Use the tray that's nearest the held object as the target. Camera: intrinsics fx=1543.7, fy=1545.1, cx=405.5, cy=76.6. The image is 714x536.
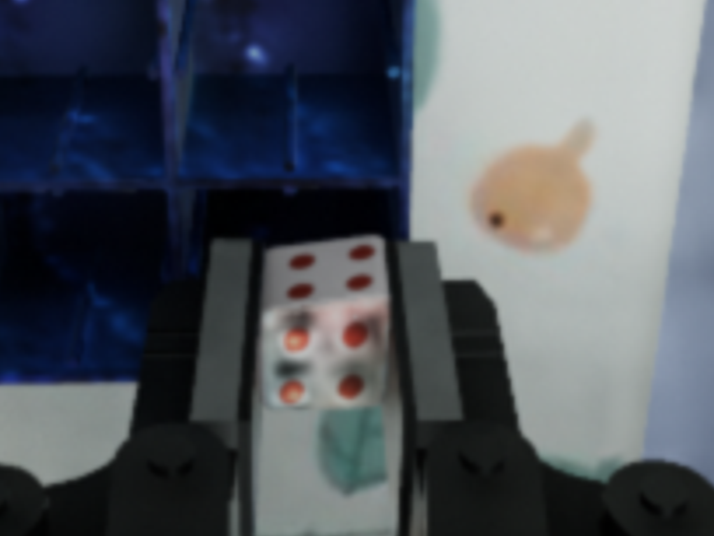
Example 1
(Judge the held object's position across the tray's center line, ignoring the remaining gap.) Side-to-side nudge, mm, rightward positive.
-4.4 mm

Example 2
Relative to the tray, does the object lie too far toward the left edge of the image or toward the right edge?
It lies too far toward the right edge.

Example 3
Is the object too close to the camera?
Yes.

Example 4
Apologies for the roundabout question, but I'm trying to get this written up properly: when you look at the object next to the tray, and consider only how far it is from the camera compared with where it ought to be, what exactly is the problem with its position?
It's too close to the camera

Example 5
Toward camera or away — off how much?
1.0 mm toward the camera.
